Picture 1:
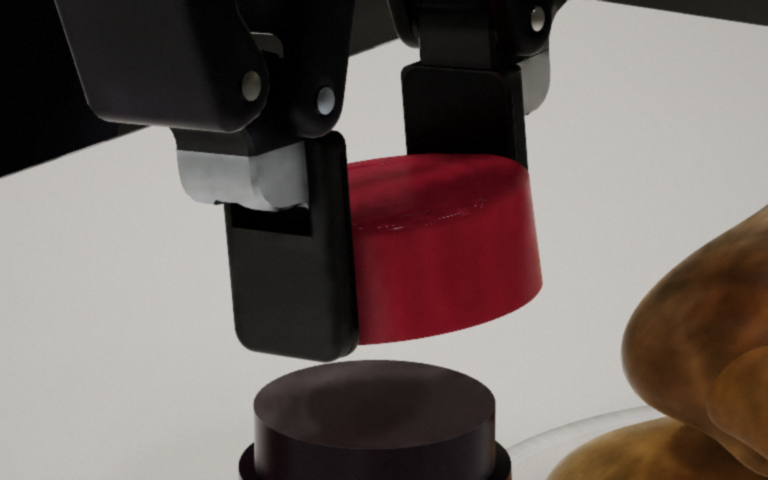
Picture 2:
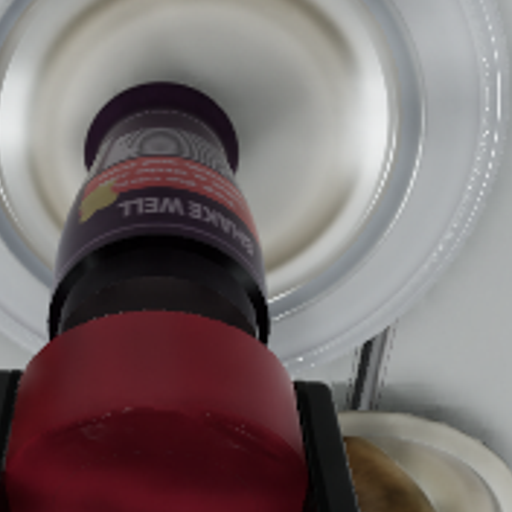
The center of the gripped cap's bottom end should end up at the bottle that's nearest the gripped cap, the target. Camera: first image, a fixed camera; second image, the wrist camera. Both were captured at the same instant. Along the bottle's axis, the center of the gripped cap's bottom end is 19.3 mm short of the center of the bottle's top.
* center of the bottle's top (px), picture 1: x=374, y=402
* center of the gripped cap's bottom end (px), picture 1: x=398, y=302
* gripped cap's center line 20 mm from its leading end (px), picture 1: x=382, y=189
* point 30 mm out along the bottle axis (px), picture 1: x=373, y=238
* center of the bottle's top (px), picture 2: x=157, y=364
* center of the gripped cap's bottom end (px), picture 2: x=155, y=410
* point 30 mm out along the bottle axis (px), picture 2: x=155, y=475
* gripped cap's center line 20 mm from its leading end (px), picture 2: x=154, y=509
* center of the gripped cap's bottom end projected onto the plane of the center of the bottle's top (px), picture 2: x=156, y=344
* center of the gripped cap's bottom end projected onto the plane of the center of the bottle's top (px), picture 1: x=399, y=408

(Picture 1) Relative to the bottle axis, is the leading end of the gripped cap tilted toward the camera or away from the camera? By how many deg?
toward, 5°

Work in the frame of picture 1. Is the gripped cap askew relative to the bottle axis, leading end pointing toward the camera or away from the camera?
toward

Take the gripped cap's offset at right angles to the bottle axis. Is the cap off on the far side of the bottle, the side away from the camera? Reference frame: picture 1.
No

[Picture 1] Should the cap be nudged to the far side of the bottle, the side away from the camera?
Yes

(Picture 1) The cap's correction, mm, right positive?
-4 mm

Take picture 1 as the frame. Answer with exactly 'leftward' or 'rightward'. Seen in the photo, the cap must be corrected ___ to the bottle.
leftward

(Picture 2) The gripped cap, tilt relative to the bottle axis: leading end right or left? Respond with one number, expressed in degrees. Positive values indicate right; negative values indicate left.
-1
